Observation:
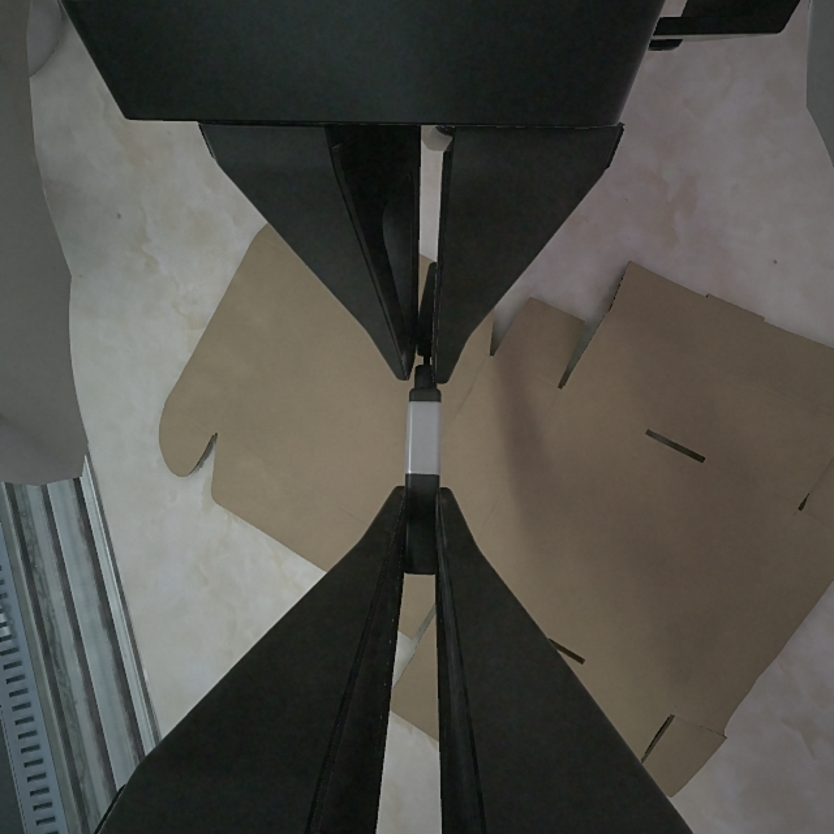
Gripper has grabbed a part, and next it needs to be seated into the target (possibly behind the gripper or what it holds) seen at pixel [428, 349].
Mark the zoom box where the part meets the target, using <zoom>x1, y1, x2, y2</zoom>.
<zoom>350, 330, 490, 470</zoom>
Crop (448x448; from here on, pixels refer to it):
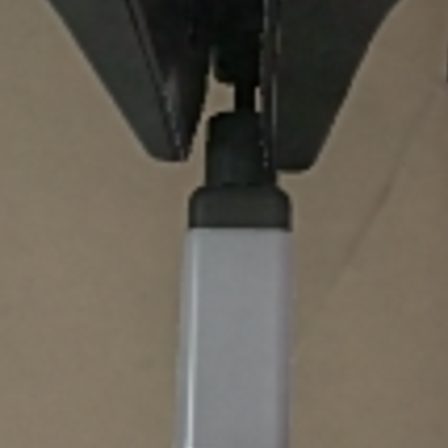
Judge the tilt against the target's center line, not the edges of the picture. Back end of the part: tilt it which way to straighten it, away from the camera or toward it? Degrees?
Toward the camera, 4°
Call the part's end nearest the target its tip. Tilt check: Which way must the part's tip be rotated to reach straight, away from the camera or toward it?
The tip must be rotated 4° away from the camera.
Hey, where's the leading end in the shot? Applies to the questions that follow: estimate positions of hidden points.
(245,76)
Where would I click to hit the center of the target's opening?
(250,61)
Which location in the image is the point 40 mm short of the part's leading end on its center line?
(235,380)
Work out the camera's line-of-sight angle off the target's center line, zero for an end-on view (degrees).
59°
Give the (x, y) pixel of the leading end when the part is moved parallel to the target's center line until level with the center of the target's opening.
(248,63)
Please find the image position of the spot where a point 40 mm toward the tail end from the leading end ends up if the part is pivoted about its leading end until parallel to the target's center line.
(188,371)
